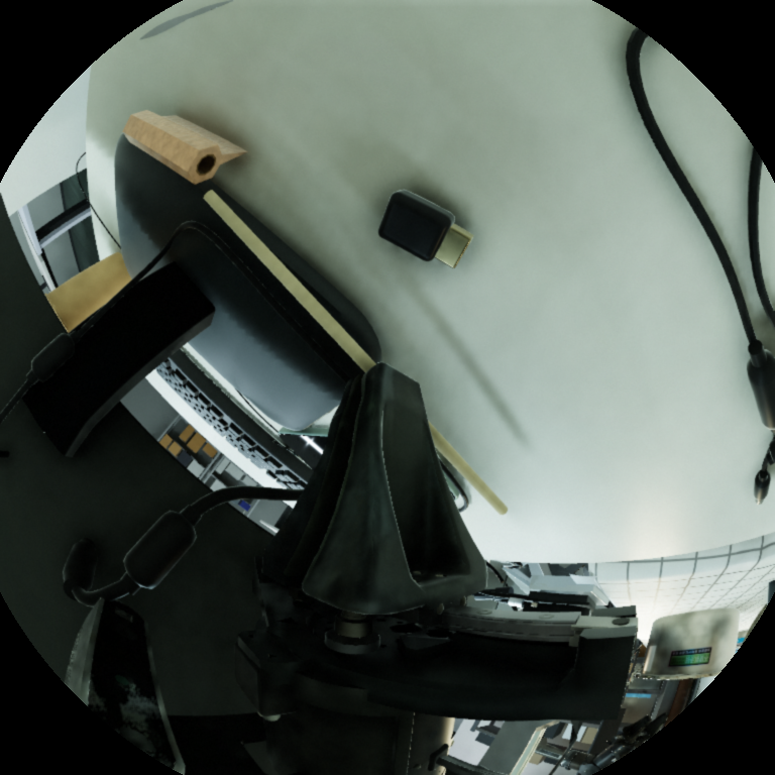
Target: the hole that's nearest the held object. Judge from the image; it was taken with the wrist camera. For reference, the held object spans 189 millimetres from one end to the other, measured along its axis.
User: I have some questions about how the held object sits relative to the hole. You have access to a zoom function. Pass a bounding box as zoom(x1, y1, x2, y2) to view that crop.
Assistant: zoom(150, 100, 300, 250)
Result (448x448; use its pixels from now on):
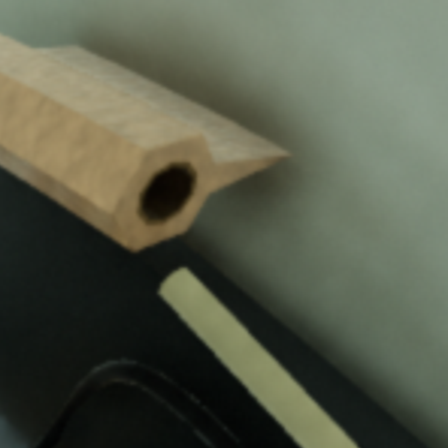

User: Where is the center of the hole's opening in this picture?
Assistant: (167, 193)

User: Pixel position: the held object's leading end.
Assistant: (174, 282)

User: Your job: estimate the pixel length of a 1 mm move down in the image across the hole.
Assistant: 8.3

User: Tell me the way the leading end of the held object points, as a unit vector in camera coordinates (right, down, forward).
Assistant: [-0.64, -0.69, -0.34]

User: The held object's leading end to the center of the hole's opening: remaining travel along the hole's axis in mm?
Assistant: 11.4 mm

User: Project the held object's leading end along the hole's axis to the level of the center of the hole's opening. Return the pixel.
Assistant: (122, 246)

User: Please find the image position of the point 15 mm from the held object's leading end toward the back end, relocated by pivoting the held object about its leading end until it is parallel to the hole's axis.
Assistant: (253, 337)

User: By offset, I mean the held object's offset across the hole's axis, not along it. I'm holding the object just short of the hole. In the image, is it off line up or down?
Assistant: down

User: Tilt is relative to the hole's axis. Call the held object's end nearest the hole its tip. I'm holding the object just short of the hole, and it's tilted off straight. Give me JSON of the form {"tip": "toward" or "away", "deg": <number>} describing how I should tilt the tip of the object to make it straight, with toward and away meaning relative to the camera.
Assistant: {"tip": "away", "deg": 10}

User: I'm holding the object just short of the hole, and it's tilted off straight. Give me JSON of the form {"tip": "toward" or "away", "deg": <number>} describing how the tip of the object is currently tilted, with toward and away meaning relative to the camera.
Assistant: {"tip": "toward", "deg": 10}

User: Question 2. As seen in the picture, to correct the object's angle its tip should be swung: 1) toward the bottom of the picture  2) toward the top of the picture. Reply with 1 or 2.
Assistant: 1

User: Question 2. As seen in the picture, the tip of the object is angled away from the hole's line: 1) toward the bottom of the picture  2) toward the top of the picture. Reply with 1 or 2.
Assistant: 2
